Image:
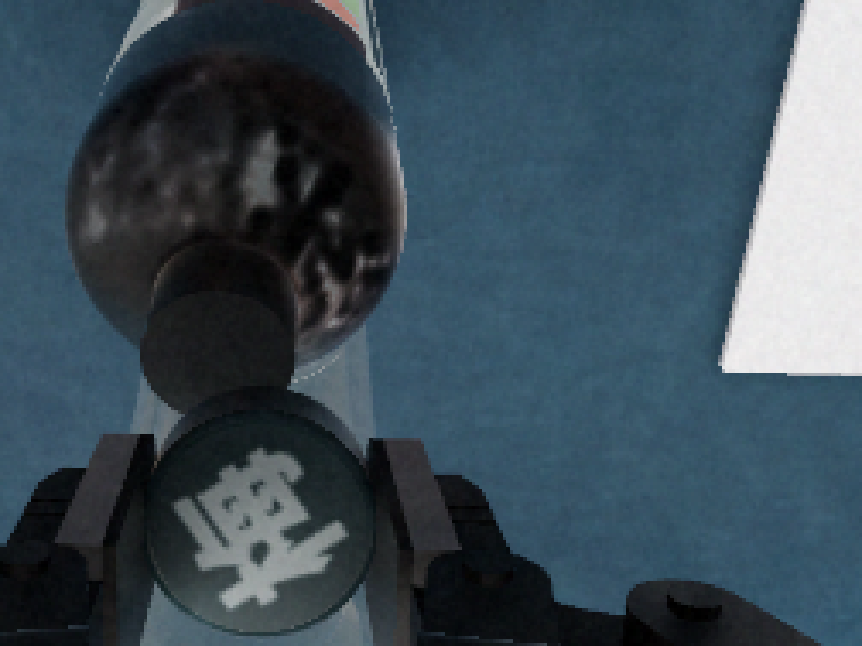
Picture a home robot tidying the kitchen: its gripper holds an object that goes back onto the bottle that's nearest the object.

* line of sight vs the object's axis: 18°
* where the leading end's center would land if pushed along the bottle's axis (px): (266, 380)
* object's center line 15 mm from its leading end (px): (259, 530)
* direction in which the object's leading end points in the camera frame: [0.00, -0.16, 0.99]
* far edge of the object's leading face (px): (251, 595)
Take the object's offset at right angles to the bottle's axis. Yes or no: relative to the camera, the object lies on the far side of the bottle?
Yes
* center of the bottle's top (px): (217, 358)
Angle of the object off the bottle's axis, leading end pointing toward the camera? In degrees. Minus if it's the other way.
-21
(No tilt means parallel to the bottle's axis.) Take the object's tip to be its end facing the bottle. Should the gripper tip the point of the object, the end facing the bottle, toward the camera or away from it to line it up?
Toward the camera
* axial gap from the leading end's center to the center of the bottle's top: 27.5 mm
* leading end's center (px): (260, 492)
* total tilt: 21°
